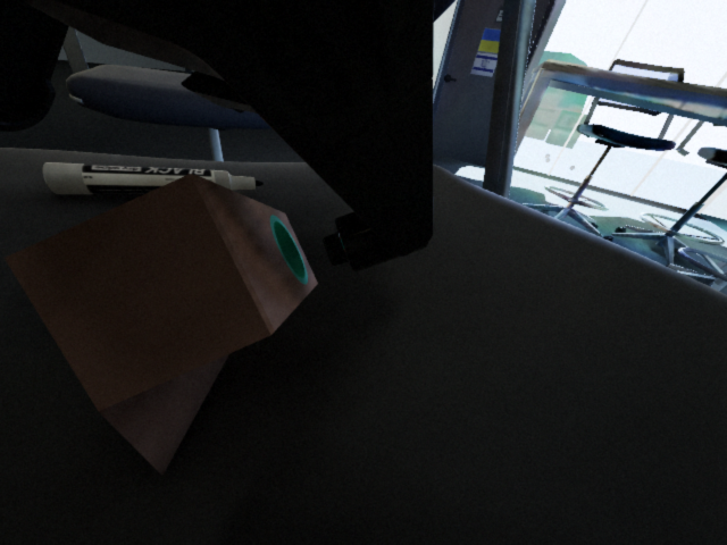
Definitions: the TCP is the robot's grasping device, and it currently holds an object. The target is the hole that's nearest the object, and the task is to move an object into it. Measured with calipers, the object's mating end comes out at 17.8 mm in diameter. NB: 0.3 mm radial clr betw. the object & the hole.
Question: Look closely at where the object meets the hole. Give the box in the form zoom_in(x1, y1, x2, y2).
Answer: zoom_in(250, 170, 420, 340)
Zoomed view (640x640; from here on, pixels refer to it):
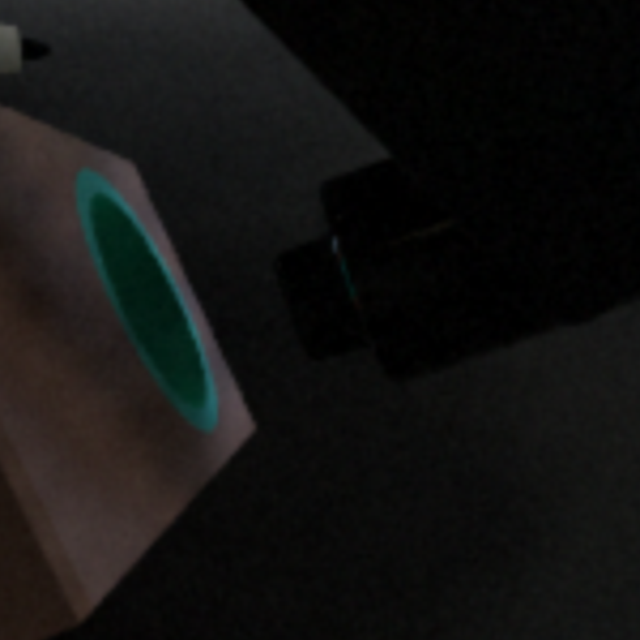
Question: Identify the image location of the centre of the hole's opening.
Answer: (152, 302)
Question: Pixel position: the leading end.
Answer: (292, 311)
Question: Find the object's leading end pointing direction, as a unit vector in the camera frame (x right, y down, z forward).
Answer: [-0.94, 0.34, -0.02]
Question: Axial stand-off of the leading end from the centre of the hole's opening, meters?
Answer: 0.0095 m
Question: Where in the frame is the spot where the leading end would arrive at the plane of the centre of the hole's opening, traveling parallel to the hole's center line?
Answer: (187, 358)
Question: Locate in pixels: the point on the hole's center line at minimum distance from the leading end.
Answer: (262, 253)
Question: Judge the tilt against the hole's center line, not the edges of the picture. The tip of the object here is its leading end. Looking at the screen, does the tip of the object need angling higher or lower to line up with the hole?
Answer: Lower
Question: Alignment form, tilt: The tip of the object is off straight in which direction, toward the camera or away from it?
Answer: The tip is off straight by 2° toward the camera.
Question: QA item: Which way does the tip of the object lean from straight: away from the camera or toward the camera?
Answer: The tip leans 2° toward the camera.
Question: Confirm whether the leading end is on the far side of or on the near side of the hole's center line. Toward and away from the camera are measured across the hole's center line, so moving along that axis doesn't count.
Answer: far side
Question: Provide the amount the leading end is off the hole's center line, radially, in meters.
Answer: 0.0058 m
